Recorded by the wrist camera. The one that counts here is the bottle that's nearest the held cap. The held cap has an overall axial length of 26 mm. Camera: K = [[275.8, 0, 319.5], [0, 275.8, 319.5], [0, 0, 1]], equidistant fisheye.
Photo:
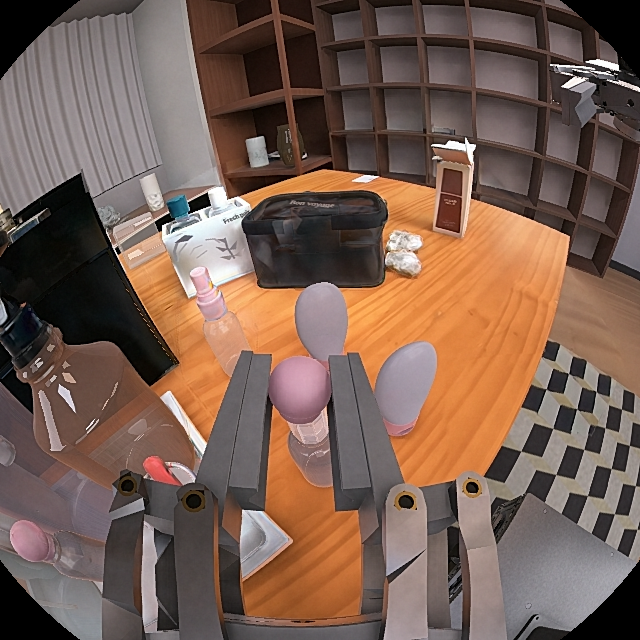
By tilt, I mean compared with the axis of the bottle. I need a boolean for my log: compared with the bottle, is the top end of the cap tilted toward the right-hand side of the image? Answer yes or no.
yes
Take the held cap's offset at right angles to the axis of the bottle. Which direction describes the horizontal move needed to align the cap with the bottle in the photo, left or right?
Right
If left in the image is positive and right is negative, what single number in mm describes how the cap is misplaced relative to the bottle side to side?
+2 mm
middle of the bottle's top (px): [304, 408]
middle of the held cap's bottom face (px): [299, 405]
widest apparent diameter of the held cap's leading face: 44 px
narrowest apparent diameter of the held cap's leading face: 36 px
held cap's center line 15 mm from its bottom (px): [299, 384]
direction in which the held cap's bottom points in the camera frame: [-0.06, 0.78, 0.62]
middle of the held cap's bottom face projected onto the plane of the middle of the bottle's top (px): [300, 408]
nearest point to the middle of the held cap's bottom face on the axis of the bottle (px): [303, 405]
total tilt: 11°
